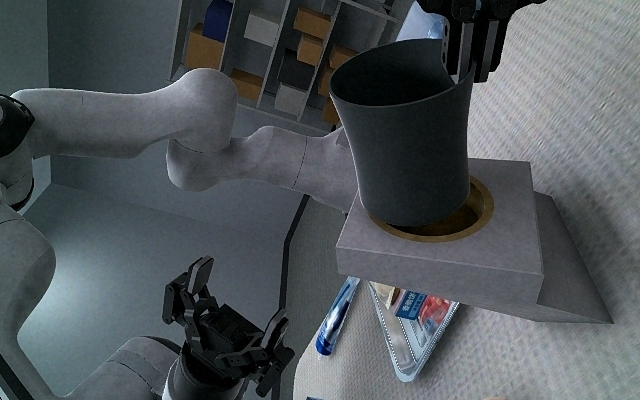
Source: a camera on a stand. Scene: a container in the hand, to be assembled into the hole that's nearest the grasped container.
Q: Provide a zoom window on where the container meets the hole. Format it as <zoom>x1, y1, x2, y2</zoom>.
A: <zoom>270, 0, 550, 280</zoom>
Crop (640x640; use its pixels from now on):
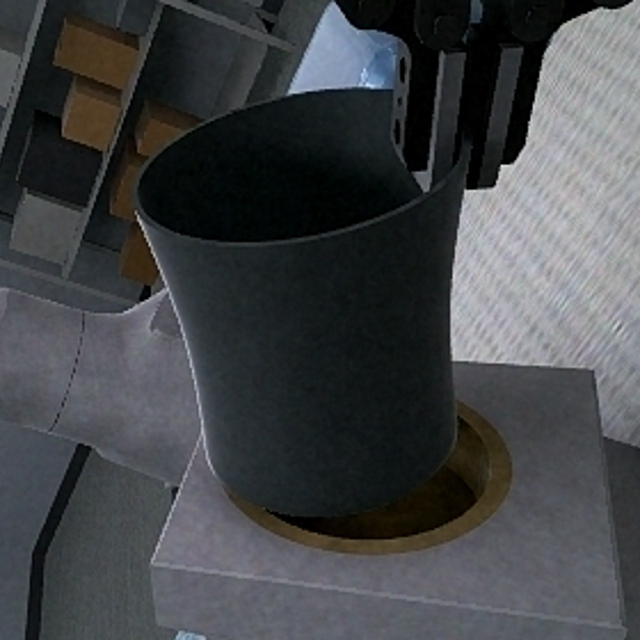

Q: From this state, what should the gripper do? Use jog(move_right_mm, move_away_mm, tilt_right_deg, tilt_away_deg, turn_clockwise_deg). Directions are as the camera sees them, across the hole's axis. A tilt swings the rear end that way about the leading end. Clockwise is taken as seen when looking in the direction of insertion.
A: jog(10.5, -1.1, 6, 4, 0)
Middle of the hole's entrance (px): [359, 456]
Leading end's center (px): [327, 433]
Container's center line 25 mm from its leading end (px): [320, 373]
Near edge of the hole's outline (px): [357, 539]
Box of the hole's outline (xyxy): [235, 387, 490, 540]
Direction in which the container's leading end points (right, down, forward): [0.23, 0.74, 0.63]
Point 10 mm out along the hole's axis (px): [360, 431]
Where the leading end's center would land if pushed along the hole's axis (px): [327, 452]
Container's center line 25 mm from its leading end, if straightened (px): [329, 369]
